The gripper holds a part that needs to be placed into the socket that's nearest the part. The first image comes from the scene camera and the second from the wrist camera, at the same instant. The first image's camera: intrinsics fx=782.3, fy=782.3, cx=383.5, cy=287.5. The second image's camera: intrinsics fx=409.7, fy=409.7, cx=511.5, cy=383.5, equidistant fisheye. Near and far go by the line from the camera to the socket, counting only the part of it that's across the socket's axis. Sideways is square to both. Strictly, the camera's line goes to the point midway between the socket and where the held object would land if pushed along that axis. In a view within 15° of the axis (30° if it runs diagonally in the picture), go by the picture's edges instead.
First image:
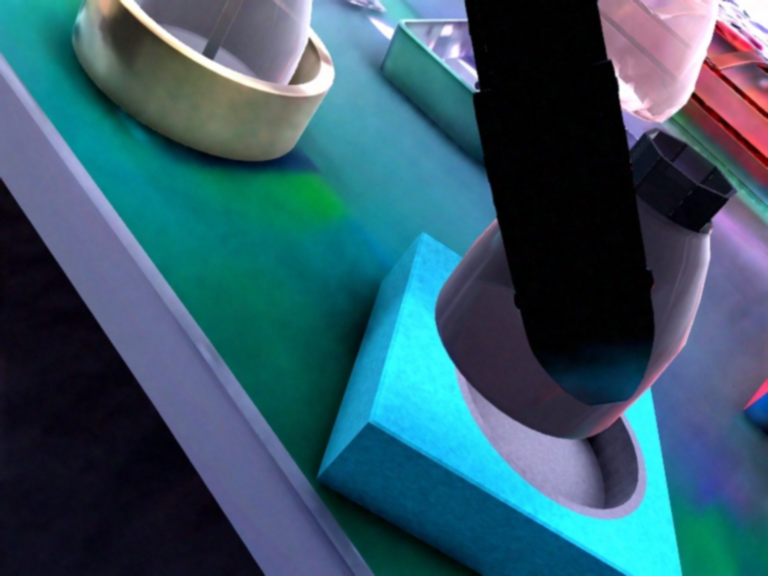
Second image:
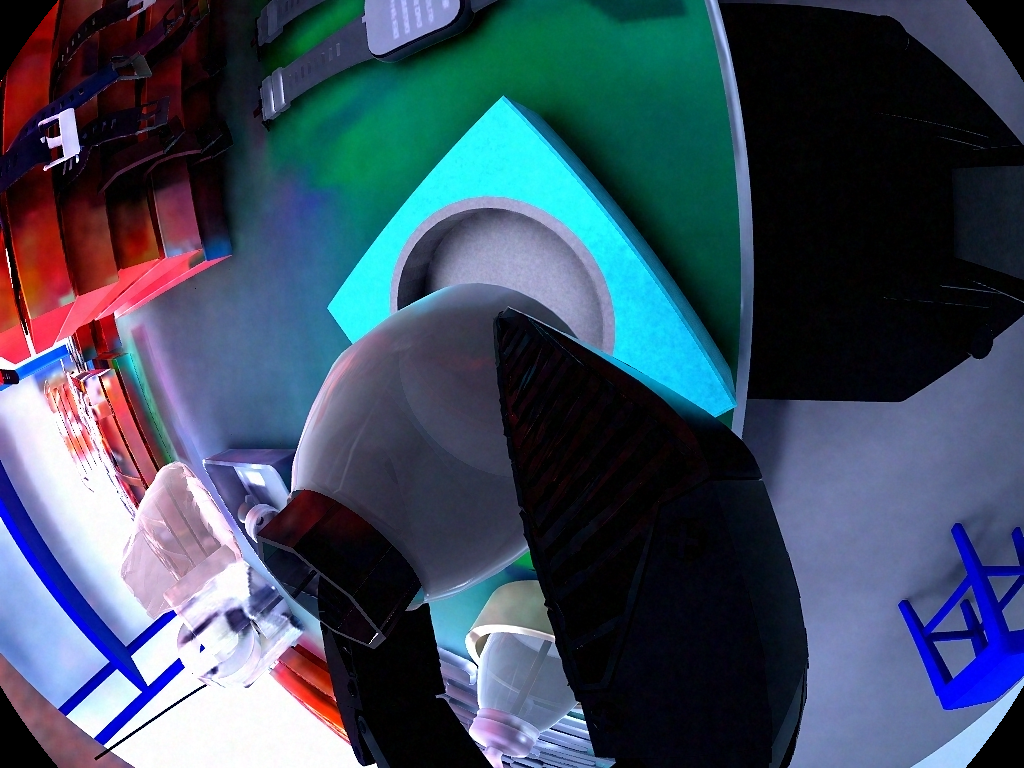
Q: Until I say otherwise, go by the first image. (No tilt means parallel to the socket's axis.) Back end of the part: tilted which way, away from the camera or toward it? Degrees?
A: Toward the camera, 2°
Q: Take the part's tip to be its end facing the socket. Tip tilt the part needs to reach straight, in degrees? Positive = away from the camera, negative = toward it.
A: -2°
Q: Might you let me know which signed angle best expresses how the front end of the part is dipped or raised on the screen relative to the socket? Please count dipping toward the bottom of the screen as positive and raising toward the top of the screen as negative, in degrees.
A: +3°
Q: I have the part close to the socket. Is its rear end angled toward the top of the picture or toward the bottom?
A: Top
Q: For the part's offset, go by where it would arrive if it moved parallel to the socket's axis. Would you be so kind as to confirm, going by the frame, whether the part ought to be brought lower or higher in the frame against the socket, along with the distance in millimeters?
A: Lower, 18.8 mm
